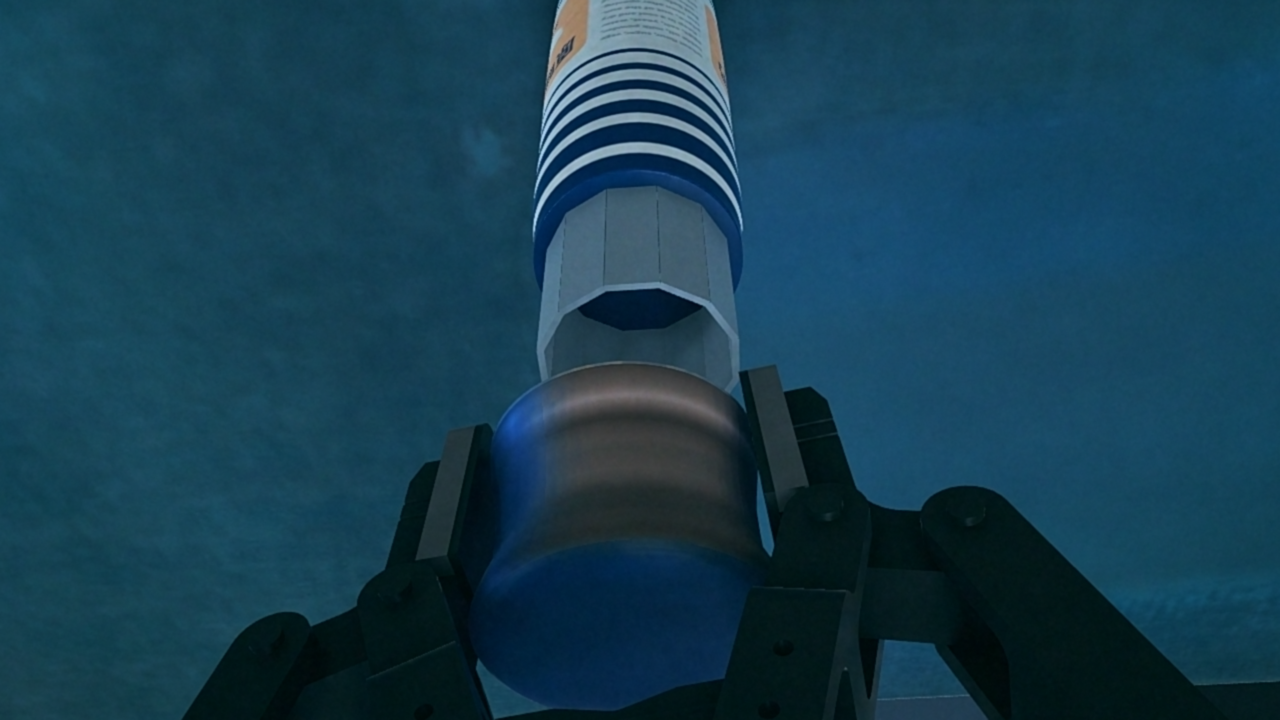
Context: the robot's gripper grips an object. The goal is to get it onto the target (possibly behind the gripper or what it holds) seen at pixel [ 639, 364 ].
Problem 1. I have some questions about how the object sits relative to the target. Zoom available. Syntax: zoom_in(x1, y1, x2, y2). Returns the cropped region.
zoom_in(360, 150, 930, 720)
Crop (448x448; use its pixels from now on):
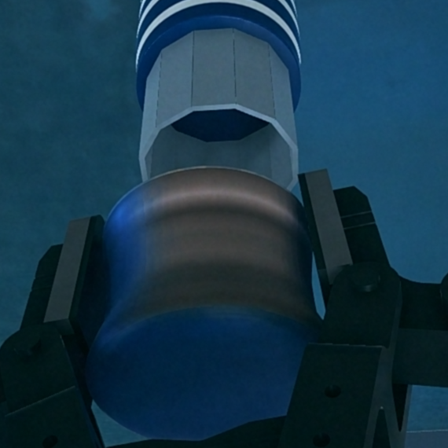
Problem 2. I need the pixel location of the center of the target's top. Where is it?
(219, 168)
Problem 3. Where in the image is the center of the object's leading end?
(207, 241)
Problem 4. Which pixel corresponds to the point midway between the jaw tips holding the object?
(207, 237)
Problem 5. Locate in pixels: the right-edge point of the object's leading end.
(311, 238)
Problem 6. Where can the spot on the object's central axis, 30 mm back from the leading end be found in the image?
(212, 353)
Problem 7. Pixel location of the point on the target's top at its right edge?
(300, 168)
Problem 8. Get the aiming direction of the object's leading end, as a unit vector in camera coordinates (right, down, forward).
[-0.04, -0.69, 0.72]
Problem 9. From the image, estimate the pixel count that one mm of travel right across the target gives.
4.0
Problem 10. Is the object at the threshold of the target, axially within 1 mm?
No
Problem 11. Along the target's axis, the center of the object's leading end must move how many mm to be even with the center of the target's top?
27.7 mm
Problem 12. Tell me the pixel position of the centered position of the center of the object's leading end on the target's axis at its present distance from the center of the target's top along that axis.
(220, 247)
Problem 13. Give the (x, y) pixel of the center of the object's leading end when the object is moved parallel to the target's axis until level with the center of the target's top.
(207, 162)
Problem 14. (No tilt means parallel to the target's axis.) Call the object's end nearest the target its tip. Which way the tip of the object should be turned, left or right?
It should be turned to the right.
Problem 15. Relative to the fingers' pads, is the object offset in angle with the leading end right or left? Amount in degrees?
Right, 2°
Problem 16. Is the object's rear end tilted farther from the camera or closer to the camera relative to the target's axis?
Farther
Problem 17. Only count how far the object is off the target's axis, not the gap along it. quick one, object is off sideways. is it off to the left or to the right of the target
to the left
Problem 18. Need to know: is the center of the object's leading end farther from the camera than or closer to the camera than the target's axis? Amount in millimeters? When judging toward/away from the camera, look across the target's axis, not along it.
Closer, 1.9 mm
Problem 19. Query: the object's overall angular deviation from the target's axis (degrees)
4°
